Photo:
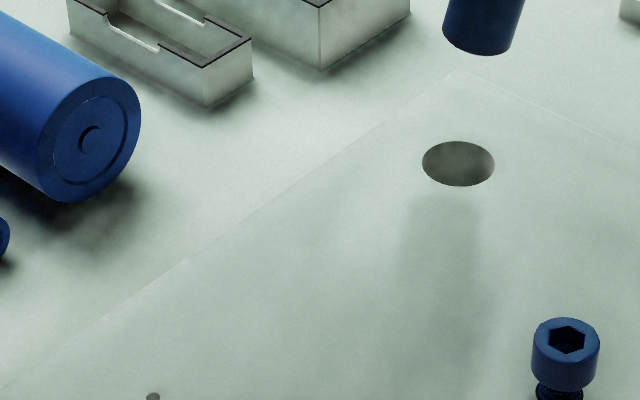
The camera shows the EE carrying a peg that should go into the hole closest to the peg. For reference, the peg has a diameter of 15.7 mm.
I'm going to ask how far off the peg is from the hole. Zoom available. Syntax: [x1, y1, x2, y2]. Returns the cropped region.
[290, 0, 600, 310]
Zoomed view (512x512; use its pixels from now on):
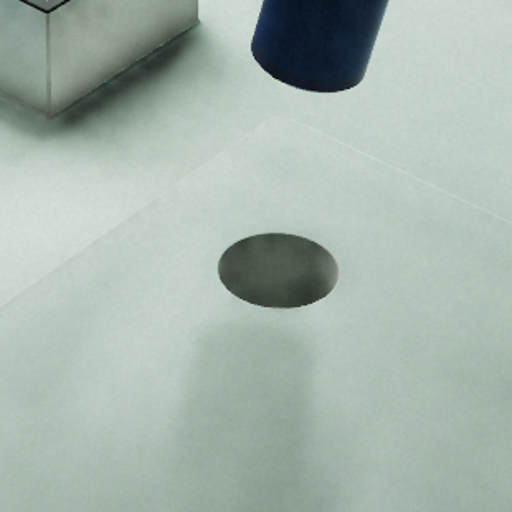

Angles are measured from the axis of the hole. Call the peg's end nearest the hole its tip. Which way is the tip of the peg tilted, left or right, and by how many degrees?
Left, 11.1 degrees

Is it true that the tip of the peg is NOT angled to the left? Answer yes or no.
no

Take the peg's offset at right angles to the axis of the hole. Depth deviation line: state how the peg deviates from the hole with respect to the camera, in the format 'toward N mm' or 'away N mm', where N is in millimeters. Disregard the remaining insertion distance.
away 5.4 mm
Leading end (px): [307, 60]
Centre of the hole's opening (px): [278, 269]
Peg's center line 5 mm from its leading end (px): [316, 29]
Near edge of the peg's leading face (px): [305, 93]
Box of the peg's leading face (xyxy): [250, 27, 364, 95]
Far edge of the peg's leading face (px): [309, 29]
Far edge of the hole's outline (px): [280, 233]
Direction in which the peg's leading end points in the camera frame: [-0.18, 0.75, 0.63]
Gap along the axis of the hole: 31.4 mm
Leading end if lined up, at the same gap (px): [290, 82]
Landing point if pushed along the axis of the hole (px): [294, 246]
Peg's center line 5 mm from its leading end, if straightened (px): [309, 29]
